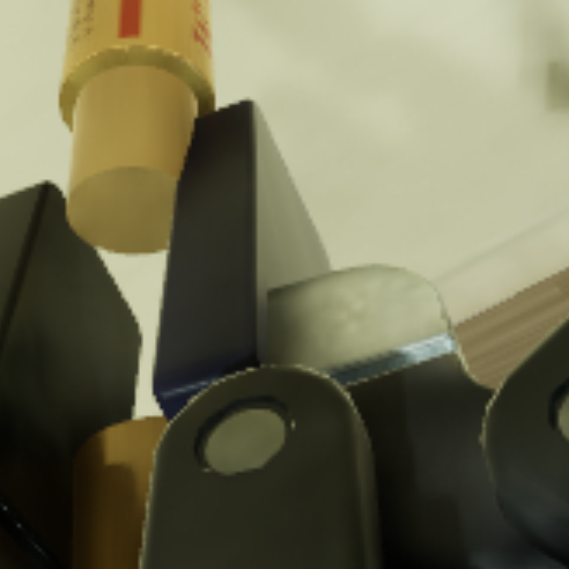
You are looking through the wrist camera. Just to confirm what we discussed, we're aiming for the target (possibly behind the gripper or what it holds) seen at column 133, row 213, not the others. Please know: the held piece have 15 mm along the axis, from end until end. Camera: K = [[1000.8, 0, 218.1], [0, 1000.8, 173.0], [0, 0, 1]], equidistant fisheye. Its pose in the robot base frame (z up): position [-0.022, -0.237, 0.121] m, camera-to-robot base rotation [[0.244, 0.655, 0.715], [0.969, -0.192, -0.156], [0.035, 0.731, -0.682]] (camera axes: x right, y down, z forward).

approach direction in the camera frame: [-0.03, -0.73, 0.68]
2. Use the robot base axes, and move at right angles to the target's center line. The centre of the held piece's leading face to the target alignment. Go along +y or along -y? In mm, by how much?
-y, 1 mm
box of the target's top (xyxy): [66, 167, 200, 254]
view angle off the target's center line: 49°
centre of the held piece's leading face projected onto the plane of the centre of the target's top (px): (167, 270)
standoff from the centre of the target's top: 20 mm
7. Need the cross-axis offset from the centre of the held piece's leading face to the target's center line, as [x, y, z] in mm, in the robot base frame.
[-8.5, -0.6, 0.0]
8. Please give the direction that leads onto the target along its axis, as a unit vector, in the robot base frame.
[0.00, 0.00, -1.00]
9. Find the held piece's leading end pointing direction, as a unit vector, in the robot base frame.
[0.06, -0.06, -1.00]
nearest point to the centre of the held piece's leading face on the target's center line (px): (128, 415)
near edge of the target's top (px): (133, 166)
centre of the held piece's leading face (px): (168, 463)
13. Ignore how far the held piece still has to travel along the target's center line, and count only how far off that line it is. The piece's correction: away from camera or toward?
Toward the camera.
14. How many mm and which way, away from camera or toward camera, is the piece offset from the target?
8 mm away from the camera.
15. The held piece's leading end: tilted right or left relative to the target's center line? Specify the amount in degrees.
left, 2°
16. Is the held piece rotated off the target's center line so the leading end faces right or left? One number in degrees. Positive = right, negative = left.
-2
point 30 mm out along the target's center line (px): (126, 544)
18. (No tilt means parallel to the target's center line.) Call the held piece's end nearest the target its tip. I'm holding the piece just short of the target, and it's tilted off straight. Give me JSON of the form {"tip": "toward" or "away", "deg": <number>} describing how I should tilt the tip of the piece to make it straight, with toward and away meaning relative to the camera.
{"tip": "toward", "deg": 4}
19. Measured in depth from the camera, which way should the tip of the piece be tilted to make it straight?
Toward the camera
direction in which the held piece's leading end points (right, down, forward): [-0.07, -0.68, 0.73]
